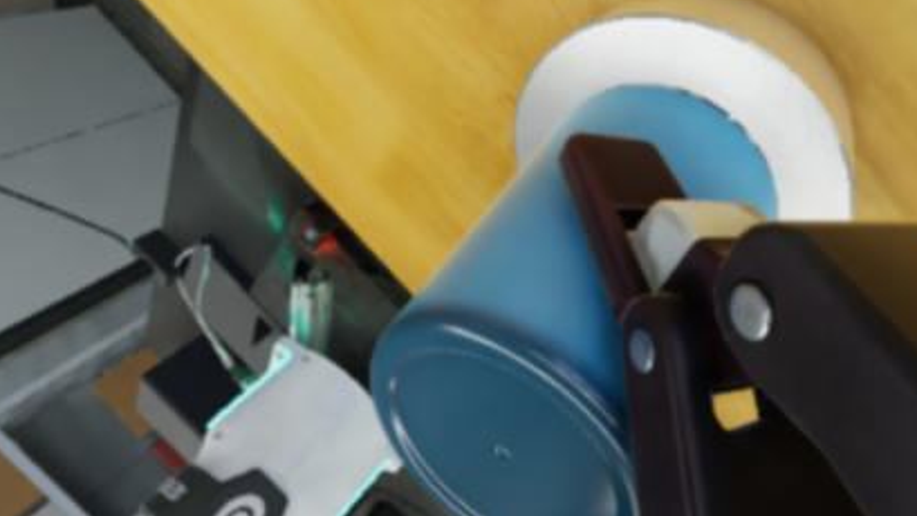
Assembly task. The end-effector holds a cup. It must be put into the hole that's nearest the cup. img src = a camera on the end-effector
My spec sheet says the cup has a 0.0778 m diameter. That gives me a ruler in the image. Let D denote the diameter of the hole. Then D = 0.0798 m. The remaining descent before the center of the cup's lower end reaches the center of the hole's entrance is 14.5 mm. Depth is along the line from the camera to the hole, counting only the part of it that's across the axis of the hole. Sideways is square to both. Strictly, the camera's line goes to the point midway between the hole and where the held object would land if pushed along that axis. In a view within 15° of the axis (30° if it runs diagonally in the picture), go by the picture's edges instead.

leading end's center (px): x=651, y=201
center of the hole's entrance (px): x=658, y=188
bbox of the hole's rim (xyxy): [561, 82, 776, 277]
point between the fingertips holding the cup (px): x=545, y=233
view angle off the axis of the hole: 39.5°
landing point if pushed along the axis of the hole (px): x=665, y=178
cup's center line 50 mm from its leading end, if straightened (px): x=575, y=324
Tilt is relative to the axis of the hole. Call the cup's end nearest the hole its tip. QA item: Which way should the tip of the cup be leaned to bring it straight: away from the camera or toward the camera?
The tip should be leaned 6.3° toward the camera.
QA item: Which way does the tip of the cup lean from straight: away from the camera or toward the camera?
The tip leans 6.3° away from the camera.
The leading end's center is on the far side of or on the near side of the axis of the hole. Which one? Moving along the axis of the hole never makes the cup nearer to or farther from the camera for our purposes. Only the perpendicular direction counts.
near side
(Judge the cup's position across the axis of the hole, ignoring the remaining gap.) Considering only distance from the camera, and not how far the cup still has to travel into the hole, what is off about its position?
It is too close to the camera
